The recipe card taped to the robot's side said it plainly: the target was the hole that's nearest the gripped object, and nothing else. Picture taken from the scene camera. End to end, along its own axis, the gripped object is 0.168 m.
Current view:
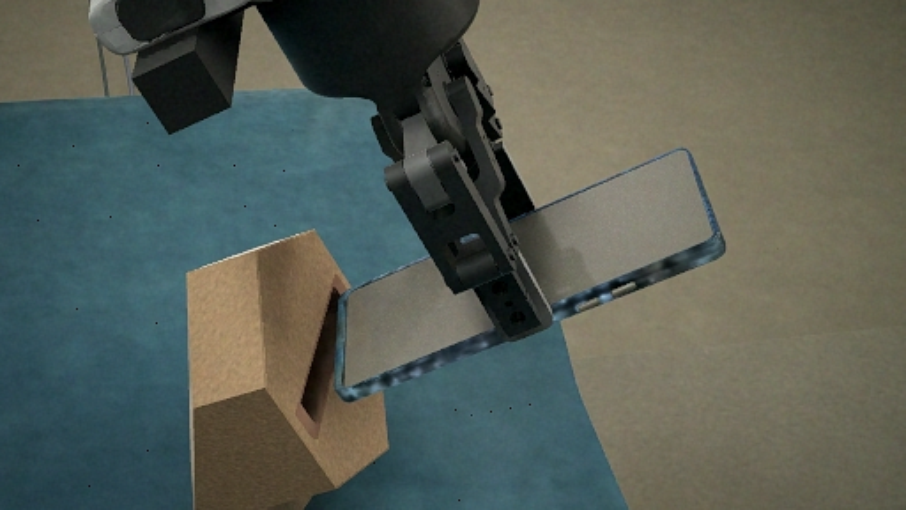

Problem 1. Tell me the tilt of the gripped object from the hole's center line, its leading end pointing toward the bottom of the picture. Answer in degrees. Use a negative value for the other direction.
6
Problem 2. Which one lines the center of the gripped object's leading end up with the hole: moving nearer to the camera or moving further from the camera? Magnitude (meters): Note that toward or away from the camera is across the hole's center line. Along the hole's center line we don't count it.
0.0003 m further
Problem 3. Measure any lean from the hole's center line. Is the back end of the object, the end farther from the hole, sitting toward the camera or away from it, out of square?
Away from it
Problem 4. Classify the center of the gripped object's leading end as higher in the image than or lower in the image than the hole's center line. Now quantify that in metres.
0.0006 m higher
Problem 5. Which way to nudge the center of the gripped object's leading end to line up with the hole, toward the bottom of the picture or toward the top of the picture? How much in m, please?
0.0006 m down
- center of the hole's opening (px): (326, 353)
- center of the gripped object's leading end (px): (339, 348)
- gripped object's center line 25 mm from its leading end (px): (391, 326)
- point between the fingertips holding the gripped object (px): (522, 273)
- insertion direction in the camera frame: [-0.89, 0.28, 0.35]
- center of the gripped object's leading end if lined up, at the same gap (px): (340, 349)
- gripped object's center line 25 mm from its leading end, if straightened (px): (391, 333)
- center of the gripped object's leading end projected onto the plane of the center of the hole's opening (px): (325, 352)
